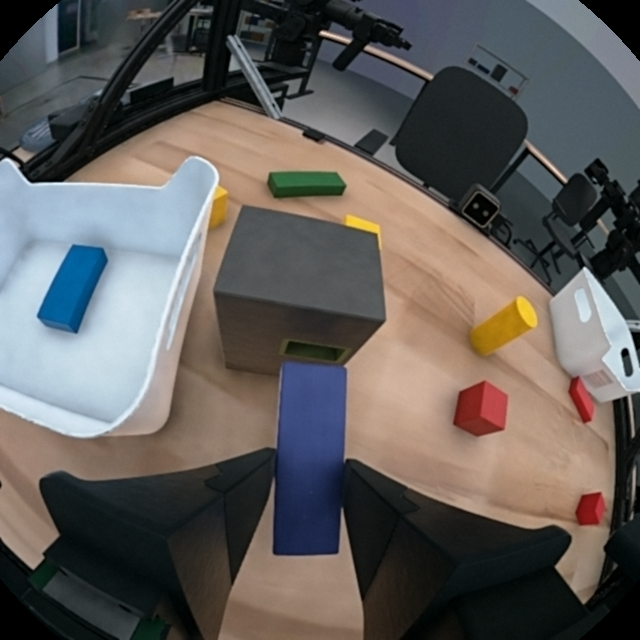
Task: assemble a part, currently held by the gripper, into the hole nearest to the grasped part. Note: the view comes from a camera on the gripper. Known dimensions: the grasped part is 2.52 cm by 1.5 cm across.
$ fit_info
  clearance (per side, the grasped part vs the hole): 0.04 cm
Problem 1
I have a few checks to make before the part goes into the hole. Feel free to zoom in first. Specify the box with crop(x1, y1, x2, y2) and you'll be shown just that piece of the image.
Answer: crop(180, 200, 520, 540)
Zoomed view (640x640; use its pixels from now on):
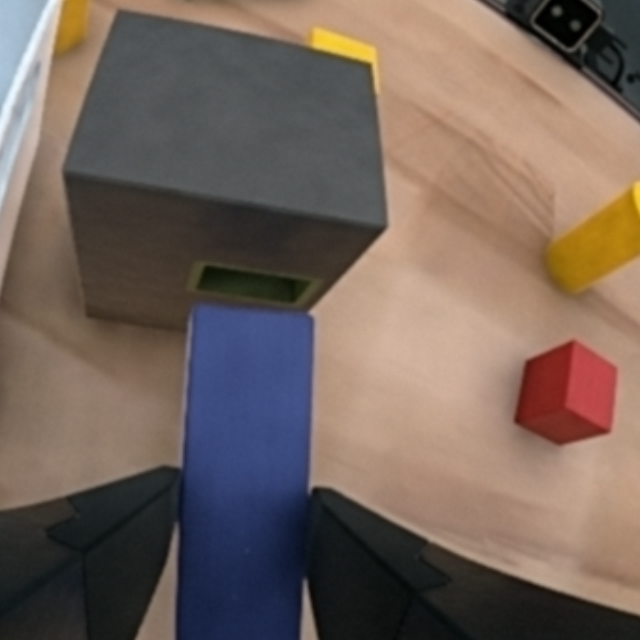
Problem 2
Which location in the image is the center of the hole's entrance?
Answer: [252, 285]
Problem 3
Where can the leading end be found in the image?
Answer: [250, 315]
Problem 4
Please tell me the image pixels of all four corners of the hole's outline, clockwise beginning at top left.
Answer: [204, 264], [313, 280], [293, 303], [195, 289]
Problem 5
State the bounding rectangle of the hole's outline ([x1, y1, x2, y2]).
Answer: [195, 264, 313, 303]
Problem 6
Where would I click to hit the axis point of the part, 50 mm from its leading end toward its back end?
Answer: [238, 548]
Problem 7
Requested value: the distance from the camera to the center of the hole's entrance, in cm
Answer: 13.1 cm
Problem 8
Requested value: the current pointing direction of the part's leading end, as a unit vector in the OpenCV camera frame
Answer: [0.05, -0.93, 0.37]
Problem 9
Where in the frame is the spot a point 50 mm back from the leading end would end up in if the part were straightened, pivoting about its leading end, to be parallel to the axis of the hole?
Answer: [235, 553]
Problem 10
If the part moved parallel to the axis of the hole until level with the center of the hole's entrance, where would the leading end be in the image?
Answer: [253, 264]
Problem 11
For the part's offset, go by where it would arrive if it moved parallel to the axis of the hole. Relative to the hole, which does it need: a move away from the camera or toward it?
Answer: away
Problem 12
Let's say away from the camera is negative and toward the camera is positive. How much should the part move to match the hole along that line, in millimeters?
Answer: -12.1 mm
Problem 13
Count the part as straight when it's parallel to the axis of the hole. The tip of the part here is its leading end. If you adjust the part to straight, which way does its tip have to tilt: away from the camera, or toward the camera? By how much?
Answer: Away from the camera, 8 degrees
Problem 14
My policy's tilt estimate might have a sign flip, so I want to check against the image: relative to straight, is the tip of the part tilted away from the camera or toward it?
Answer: The tip is tilted toward the camera.
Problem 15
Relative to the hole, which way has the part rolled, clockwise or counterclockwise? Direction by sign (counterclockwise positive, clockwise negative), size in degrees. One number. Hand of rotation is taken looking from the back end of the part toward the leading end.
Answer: 3
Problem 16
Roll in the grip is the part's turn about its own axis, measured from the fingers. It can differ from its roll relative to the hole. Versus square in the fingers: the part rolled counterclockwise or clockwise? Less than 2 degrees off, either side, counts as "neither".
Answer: Clockwise
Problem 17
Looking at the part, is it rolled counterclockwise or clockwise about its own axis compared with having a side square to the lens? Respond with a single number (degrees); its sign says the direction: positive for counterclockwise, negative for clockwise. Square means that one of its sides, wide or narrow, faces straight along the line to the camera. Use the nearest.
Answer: -9
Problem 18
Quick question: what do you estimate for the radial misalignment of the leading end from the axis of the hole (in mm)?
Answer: 12.1 mm
